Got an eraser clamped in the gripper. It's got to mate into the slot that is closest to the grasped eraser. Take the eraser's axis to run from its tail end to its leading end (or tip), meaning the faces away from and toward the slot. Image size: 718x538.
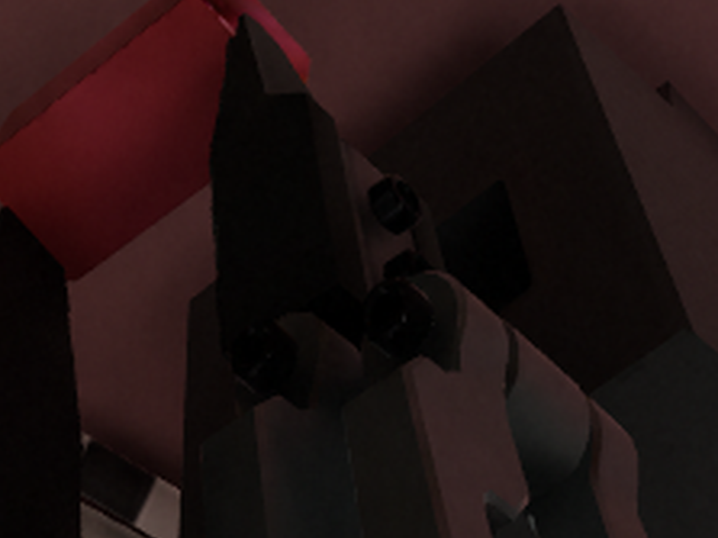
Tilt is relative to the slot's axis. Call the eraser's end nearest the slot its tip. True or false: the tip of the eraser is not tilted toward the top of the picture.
True
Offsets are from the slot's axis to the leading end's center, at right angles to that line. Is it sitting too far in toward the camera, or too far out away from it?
Too far out away from it
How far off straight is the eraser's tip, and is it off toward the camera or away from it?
8.9°, toward the camera
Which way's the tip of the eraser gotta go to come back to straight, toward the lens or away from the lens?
Away
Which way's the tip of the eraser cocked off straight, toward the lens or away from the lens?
Toward
